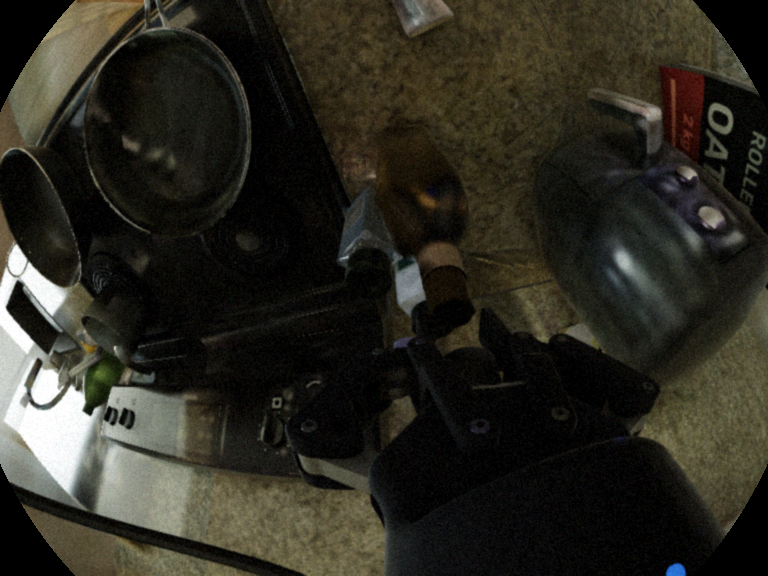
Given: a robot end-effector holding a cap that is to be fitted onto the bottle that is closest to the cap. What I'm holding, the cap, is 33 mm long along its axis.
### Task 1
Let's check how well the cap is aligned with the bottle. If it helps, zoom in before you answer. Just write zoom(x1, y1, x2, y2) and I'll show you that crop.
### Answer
zoom(380, 250, 540, 410)
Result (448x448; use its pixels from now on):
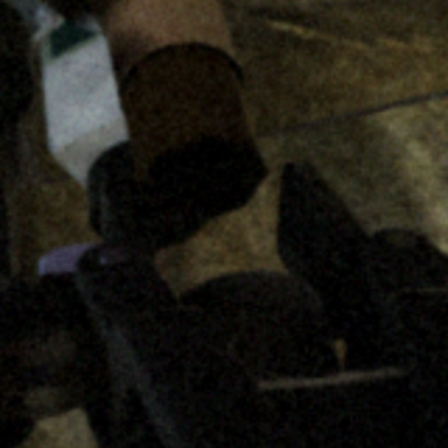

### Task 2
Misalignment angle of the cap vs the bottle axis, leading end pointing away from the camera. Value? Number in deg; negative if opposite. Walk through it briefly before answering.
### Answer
If it were straight, the cap would be seen about 60° from end-on
It's seen about 54° from end-on
Its tail end leans 60 - 54 = 6° towards the camera, so its leading end points away from the camera
=> 6

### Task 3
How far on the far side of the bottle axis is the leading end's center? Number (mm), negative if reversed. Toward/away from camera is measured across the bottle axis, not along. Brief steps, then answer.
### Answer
Leading end at (238, 322), bottle at (203, 181)
Gap along the axis ≈ 25.7 mm
Pushed straight on, it lands at (213, 213)
Its miss has a component of 33.4 px away from the camera
Scale that way ≈ 3.22 px/mm
Offset = 33.4 / 3.22 = 10.4 mm
=> 10.4

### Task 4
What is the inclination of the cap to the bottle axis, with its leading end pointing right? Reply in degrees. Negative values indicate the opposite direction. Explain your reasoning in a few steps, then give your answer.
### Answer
Leading end at (238, 322)
10 mm back along its center line: (247, 367)
If it were straight, that would be at (248, 370)
The difference has a component of 0.0 px left
At about 5.77 px/mm, that's 0.0 / 5.77 = 0.0 mm
Its tail end leans asin(0.0 / 10) = 0° that way
=> 0

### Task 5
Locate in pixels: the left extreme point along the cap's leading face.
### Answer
(155, 341)

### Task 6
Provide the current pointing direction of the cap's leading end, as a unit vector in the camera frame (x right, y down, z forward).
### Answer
[0.02, -0.60, 0.80]

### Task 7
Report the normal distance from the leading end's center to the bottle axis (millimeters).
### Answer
10.4

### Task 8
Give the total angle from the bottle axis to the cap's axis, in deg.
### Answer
6
